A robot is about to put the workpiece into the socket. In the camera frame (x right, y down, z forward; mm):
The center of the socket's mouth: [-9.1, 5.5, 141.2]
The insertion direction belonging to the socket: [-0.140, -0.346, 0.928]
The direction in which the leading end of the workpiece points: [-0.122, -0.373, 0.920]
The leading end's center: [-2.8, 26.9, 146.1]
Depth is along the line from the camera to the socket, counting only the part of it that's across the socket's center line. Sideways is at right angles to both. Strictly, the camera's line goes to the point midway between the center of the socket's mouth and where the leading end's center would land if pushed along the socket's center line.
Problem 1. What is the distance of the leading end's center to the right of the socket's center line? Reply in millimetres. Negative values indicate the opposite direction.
+1.8
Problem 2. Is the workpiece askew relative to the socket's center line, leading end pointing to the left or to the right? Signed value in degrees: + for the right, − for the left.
+1.3
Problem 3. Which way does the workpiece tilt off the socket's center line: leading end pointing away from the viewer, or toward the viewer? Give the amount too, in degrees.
1.4 deg toward
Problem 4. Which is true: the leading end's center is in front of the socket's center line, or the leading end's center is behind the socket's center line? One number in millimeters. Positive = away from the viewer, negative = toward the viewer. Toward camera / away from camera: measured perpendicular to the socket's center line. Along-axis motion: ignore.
+22.4
